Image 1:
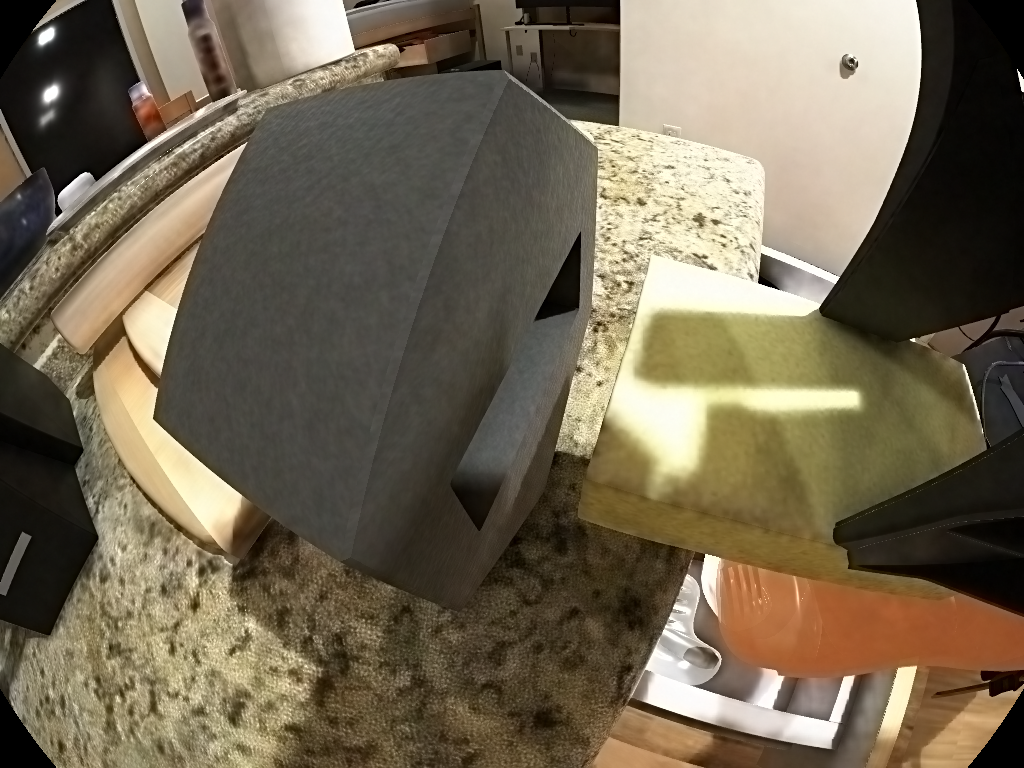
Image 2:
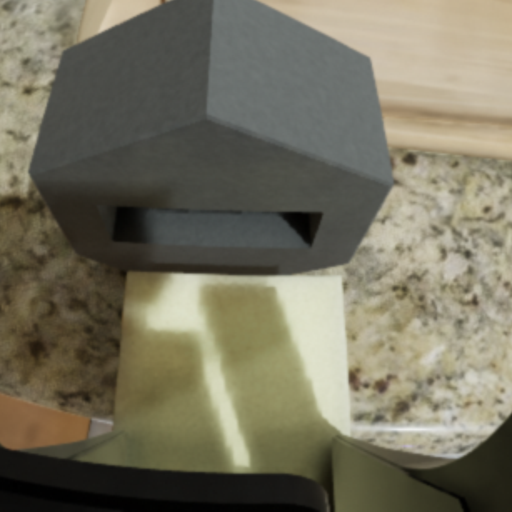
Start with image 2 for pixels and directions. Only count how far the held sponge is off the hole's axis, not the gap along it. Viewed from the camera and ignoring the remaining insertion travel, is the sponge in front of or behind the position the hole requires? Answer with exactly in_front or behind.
behind

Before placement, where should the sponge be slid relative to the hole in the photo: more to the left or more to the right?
It should be slid more to the left.

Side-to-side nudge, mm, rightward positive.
-9 mm
